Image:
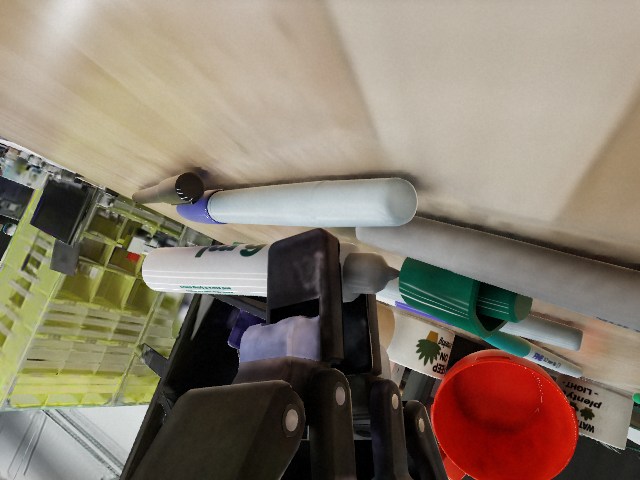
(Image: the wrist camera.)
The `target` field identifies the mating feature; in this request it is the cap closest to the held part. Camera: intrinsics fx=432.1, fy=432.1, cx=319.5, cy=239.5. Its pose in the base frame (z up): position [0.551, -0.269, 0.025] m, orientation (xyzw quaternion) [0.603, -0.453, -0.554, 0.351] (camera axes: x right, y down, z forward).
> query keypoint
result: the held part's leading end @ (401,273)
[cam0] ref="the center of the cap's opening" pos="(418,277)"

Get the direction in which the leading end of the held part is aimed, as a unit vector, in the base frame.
[0.54, -0.81, -0.24]
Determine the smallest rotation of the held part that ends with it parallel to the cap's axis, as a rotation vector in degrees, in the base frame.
[-9, -10, 14]
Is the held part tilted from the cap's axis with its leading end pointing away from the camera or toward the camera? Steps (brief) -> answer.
Leading end at (401,273)
50 mm back along its center line: (263,271)
If it were straight, that would be at (296,250)
The difference has a component of 32.1 px toward the camera
At about 2.38 px/mm, that's 32.1 / 2.38 = 13.5 mm
Its back end leans asin(13.5 / 50) = 16° that way, so its leading end points away from the camera
So: Away
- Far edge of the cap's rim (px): (434,281)
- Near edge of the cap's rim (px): (400,273)
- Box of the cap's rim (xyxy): [400, 250, 435, 304]
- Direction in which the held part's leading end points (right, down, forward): [0.82, -0.03, -0.57]
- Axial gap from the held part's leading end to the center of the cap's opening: 6.0 mm
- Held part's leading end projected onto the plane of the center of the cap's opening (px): (418,277)
